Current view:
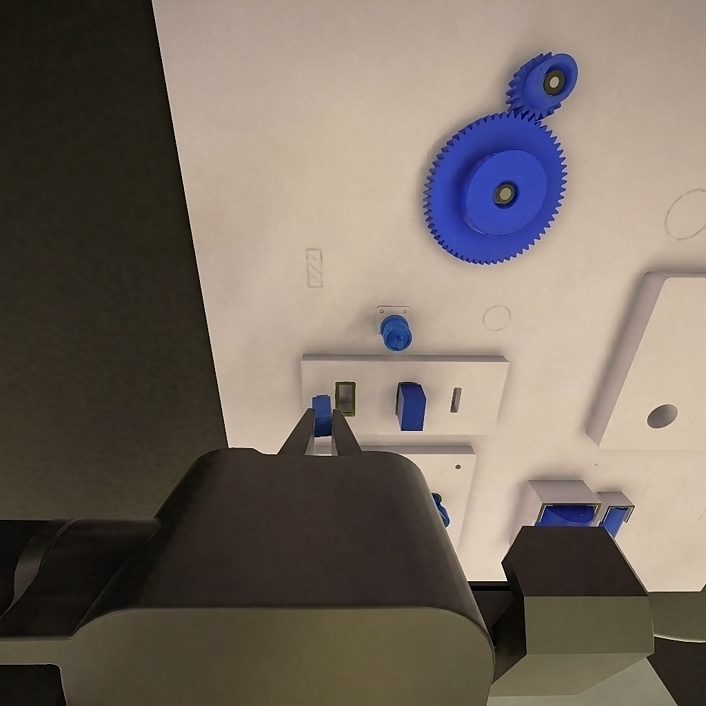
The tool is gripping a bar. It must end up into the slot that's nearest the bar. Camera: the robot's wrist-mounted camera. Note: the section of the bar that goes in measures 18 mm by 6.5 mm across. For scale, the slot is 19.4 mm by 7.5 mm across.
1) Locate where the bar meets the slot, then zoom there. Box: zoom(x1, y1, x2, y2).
zoom(270, 370, 370, 470)
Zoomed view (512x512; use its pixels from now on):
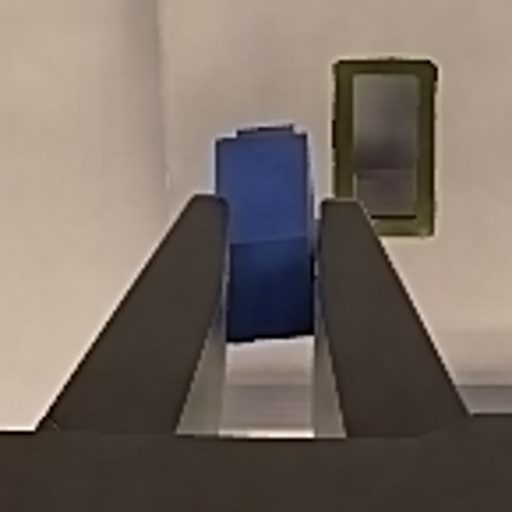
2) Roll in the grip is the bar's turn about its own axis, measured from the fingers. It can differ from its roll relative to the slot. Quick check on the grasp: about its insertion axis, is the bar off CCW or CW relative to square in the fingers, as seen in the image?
CCW
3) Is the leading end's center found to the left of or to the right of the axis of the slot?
left
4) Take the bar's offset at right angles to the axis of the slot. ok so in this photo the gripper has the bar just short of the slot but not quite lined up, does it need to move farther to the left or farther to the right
farther to the right
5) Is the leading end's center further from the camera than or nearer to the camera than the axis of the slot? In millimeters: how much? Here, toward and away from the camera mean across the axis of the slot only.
further, 2.4 mm
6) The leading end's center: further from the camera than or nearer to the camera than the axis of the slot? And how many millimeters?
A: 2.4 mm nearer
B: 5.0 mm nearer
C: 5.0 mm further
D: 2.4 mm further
D
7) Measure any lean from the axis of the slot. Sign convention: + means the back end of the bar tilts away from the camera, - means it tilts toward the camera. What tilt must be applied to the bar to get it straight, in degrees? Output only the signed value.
+17
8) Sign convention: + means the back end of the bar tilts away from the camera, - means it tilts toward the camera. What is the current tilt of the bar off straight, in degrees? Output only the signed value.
-17
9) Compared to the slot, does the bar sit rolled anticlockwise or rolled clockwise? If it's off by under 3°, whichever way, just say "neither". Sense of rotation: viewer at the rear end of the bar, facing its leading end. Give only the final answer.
anticlockwise
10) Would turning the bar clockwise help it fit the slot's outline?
Yes.
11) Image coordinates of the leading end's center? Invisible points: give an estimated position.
(274, 206)
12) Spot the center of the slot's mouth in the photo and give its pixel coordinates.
(385, 149)
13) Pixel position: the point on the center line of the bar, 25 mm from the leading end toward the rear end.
(266, 284)
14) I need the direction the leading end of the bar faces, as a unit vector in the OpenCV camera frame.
[-0.06, -0.13, 0.99]
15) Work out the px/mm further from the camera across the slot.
7.5
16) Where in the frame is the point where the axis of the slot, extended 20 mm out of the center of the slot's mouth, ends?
(384, 254)
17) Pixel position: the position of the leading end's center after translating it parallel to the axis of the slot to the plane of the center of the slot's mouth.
(278, 162)
